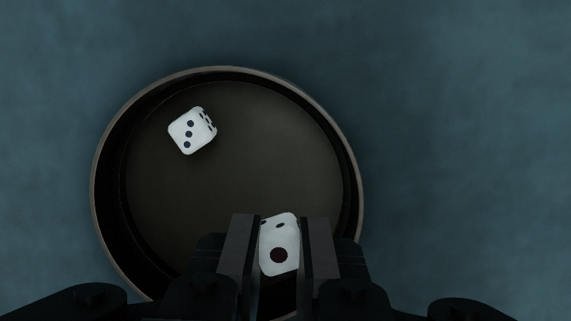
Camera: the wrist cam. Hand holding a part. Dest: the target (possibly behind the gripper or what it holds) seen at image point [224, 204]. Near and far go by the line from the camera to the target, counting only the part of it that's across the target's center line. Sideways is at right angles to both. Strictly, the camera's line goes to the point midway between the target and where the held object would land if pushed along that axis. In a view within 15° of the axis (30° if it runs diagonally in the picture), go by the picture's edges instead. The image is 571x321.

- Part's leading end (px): (279, 233)
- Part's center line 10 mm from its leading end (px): (278, 252)
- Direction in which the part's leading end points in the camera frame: [0.02, -0.34, 0.94]
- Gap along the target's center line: 34.3 mm
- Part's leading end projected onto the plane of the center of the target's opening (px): (290, 191)

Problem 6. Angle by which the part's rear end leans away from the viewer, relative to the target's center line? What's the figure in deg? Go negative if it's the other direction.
3.6

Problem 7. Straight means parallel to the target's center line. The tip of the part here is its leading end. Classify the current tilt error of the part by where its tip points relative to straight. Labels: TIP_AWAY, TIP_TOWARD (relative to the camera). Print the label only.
TIP_TOWARD

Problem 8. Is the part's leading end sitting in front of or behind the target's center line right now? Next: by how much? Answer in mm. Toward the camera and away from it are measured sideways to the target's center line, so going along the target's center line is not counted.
In front, 11.6 mm

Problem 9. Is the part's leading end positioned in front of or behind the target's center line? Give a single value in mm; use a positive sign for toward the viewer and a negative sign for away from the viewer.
11.6

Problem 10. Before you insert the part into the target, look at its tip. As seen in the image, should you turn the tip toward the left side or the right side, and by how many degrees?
The right side, 5.7 degrees

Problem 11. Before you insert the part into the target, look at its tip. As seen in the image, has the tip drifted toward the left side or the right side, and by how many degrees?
The left side, 5.7 degrees
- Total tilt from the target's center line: 6.7°
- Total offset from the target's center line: 20.3 mm
